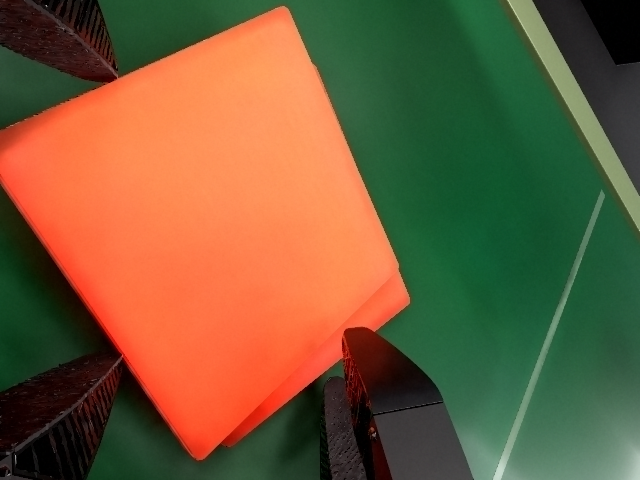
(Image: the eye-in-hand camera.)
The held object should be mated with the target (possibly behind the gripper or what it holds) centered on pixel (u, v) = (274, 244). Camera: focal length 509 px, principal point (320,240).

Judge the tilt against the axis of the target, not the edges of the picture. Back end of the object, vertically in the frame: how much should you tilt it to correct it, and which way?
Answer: 7°, up
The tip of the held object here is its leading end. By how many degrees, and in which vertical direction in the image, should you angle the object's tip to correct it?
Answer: 7° down
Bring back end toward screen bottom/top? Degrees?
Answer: Toward screen top, 7°
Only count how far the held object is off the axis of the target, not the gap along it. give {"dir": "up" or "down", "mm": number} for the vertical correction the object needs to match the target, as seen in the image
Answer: {"dir": "down", "mm": 11.7}
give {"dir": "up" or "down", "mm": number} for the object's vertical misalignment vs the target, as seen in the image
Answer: {"dir": "up", "mm": 11.7}
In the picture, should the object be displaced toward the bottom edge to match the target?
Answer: Yes
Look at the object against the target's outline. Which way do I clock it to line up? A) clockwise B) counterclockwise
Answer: A
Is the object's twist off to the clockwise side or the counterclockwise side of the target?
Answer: counterclockwise
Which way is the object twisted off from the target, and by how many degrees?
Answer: Counterclockwise, 7°
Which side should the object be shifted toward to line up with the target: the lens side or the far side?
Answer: the far side
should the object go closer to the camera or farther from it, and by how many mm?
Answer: farther from the camera, 26.7 mm
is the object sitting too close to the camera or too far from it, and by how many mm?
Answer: too close to the camera, 26.7 mm
